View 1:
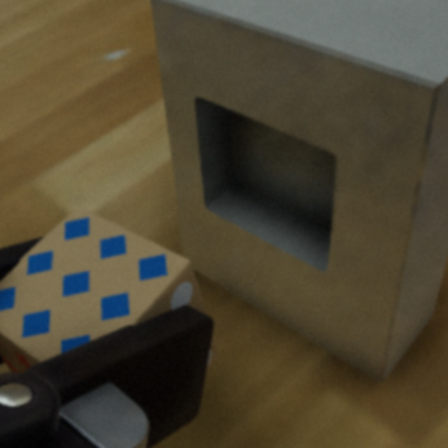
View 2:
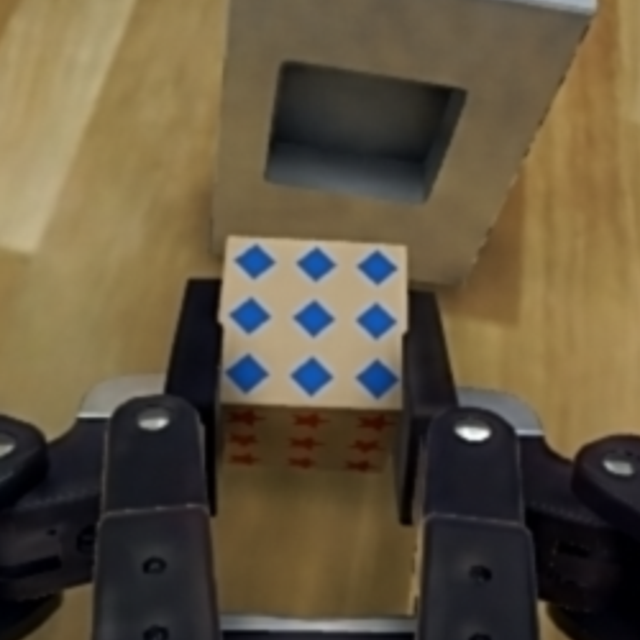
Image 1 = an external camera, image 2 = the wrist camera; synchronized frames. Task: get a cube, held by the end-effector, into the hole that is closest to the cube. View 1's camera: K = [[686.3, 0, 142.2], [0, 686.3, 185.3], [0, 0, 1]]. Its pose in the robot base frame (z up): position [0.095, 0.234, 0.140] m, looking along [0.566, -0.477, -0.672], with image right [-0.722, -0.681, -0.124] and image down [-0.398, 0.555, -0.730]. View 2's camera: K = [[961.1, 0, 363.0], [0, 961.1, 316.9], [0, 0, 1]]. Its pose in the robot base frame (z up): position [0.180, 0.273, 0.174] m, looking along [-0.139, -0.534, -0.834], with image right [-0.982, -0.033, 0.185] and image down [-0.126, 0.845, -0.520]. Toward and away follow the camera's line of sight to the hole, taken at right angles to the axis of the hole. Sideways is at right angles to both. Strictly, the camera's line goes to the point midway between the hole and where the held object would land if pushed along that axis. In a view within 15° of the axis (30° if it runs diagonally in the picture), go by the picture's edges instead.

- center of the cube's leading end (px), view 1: [152, 278]
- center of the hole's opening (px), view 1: [261, 185]
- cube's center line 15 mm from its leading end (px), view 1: [101, 330]
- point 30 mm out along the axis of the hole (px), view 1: [166, 272]
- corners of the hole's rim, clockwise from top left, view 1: [193, 94], [337, 154], [327, 274], [204, 208]
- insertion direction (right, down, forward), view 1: [0.68, -0.56, 0.48]
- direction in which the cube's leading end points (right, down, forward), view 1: [0.66, -0.62, 0.43]
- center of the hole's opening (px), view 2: [359, 138]
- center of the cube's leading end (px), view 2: [314, 280]
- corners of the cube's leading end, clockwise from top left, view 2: [227, 228], [408, 242], [388, 324], [233, 313]
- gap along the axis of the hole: 28.9 mm
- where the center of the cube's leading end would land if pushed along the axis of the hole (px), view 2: [323, 158]
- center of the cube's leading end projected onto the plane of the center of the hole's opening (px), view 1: [239, 197]
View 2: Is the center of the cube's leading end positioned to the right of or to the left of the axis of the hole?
left
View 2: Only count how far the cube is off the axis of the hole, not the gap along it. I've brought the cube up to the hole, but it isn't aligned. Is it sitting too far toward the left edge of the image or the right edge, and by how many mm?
The left edge, 6.7 mm
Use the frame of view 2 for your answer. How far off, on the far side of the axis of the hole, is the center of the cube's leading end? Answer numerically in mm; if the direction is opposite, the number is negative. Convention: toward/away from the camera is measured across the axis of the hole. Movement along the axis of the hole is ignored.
6.1
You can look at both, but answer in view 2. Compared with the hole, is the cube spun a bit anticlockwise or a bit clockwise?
anticlockwise
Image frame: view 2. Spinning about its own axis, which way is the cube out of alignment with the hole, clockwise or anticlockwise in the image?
It's out anticlockwise.
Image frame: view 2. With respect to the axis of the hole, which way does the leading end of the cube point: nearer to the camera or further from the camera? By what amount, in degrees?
nearer, 5°
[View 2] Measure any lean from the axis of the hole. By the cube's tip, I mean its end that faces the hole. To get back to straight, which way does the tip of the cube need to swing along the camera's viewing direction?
Away from the camera
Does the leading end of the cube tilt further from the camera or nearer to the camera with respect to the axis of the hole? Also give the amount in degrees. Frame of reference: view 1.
nearer, 4°
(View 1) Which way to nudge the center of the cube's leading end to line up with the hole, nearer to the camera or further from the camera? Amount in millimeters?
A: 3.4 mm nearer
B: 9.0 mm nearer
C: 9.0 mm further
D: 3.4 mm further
B
